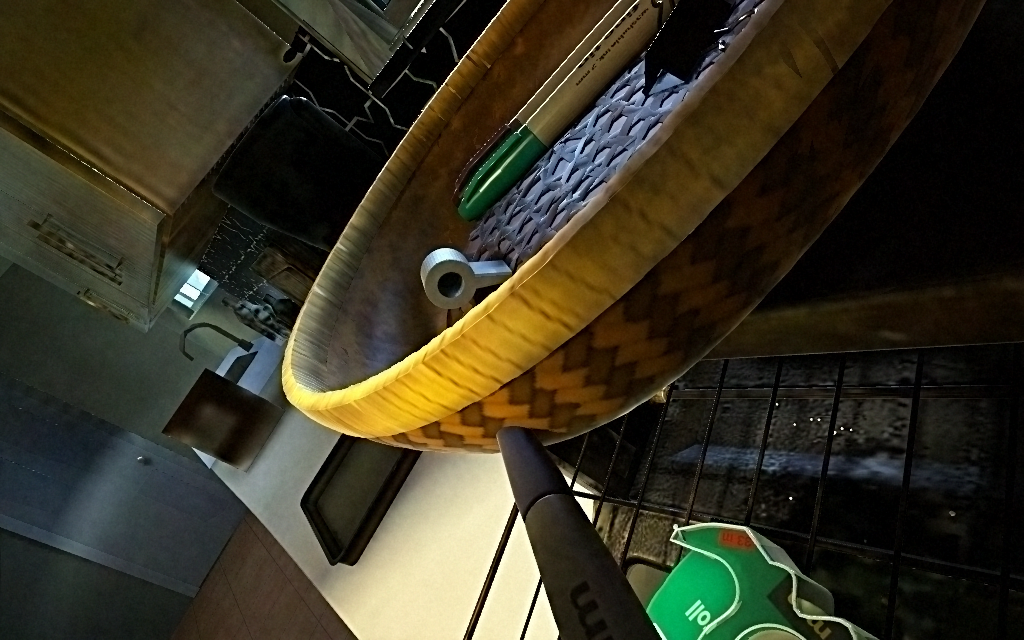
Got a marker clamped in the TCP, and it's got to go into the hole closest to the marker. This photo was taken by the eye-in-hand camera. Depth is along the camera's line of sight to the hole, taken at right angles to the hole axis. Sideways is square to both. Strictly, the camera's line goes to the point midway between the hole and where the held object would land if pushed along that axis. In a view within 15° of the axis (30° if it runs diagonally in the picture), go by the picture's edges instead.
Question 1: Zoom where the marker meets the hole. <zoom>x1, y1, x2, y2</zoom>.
<zoom>320, 200, 700, 580</zoom>
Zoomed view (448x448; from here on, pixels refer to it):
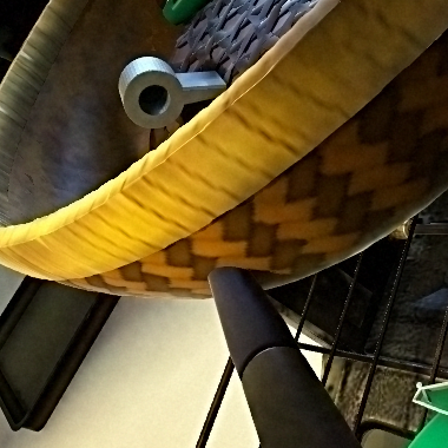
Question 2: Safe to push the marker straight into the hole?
No. Tilt the marker's tail end 2° closer to the camera, pivoting on its leading end. Move the marker 4.0 mm farther from the camera. Then guide it straight in.
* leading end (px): (227, 272)
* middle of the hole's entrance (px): (154, 100)
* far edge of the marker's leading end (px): (233, 287)
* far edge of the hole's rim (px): (160, 113)
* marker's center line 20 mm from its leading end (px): (262, 348)
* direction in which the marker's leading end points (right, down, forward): [-0.26, -0.39, 0.88]
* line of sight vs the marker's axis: 37°
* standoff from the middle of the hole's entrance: 106.2 mm
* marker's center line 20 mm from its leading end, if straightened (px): (258, 345)
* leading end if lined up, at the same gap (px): (237, 288)
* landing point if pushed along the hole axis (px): (148, 89)
